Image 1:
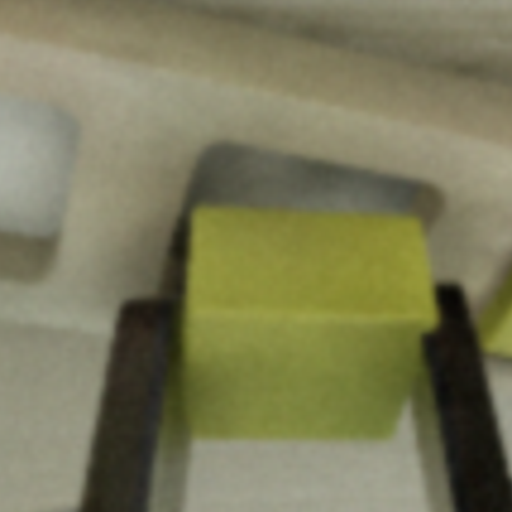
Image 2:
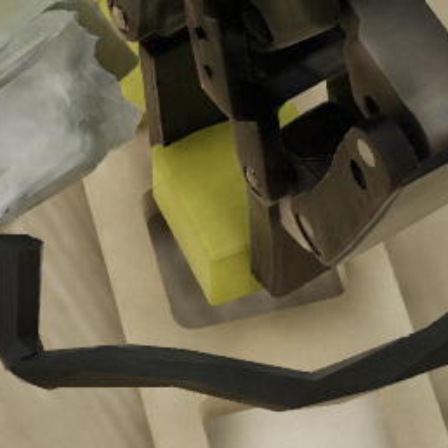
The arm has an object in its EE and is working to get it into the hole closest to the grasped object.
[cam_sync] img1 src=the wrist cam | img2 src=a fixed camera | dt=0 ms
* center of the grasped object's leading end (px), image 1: (296, 276)
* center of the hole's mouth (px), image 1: (295, 250)
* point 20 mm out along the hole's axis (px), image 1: (296, 375)
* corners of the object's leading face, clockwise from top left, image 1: (193, 201), (421, 212), (380, 338), (184, 333)
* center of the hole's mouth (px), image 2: (243, 241)
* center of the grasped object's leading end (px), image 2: (251, 227)
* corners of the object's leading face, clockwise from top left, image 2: (151, 196), (289, 149), (352, 260), (211, 310)
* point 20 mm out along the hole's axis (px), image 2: (240, 183)
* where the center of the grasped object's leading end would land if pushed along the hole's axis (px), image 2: (251, 236)
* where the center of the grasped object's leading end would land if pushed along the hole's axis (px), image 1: (295, 258)
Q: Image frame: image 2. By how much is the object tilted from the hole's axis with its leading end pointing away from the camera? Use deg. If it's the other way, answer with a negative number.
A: -3
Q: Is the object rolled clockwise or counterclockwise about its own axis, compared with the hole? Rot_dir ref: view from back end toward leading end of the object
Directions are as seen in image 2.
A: counterclockwise
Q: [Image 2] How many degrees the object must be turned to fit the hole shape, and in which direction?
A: 10° clockwise
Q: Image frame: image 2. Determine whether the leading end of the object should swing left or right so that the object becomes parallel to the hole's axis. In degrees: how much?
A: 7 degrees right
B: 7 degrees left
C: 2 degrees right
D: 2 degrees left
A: C
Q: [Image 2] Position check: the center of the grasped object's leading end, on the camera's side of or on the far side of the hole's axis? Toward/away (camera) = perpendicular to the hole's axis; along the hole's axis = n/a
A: far side
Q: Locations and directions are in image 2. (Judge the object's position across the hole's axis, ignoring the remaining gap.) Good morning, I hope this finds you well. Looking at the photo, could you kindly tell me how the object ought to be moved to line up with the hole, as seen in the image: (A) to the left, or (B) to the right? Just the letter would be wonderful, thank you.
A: A
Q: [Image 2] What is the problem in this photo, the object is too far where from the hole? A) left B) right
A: B
